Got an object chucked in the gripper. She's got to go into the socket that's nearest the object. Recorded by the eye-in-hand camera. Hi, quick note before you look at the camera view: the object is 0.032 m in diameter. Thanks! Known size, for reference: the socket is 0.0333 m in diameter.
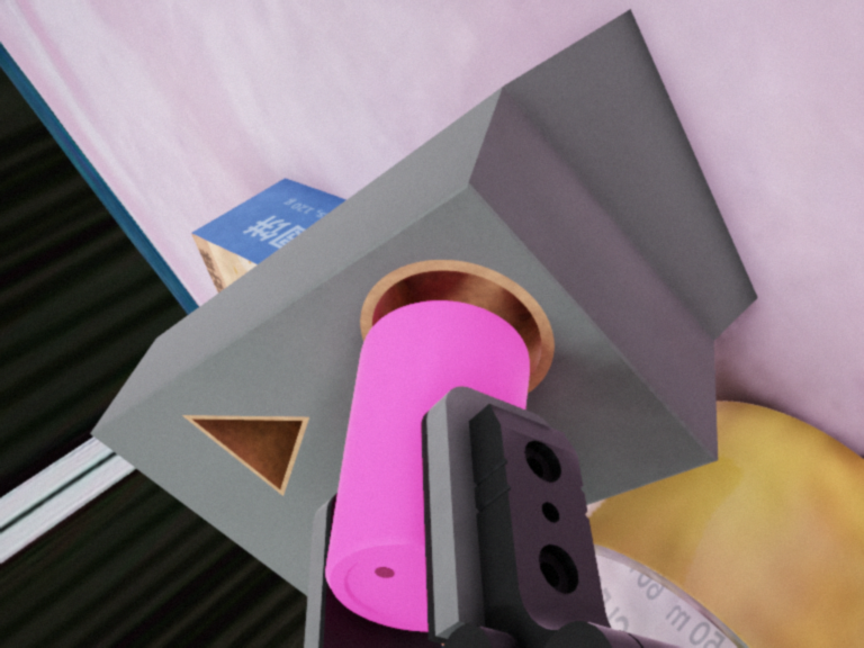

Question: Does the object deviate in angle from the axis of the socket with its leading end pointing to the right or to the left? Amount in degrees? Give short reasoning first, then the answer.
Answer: Leading end at [444, 362]
30 mm back along its center line: [430, 495]
If it were straight, that would be at [406, 487]
The difference has a component of 24.7 px to the right
At about 6.14 px/mm, that's 24.7 / 6.14 = 4.0 mm
Its back end leans asin(4.0 / 30) = 8° that way, so its leading end points to the left
Answer: 8 deg left

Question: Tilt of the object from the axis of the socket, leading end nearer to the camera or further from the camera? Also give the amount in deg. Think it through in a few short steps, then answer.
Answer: Leading end at [444, 362]
30 mm back along its center line: [430, 495]
If it were straight, that would be at [406, 487]
The difference has a component of 2.3 px further from the camera
At about 3.71 px/mm, that's 2.3 / 3.71 = 0.6 mm
Its back end leans asin(0.6 / 30) = 1° that way, so its leading end points nearer to the camera
Answer: 1 deg nearer

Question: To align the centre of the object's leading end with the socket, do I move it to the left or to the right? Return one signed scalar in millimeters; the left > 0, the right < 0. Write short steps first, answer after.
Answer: Leading end at [444, 362], socket at [455, 339]
Gap along the axis ≈ 5.2 mm
Pushed straight in, it lands at [450, 344]
Its miss has a component of 3.2 px to the left
Scale that way ≈ 5.2 px/mm
Offset = 3.2 / 5.2 = 0.6 mm
Answer: -0.6

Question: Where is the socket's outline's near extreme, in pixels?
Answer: [475, 274]
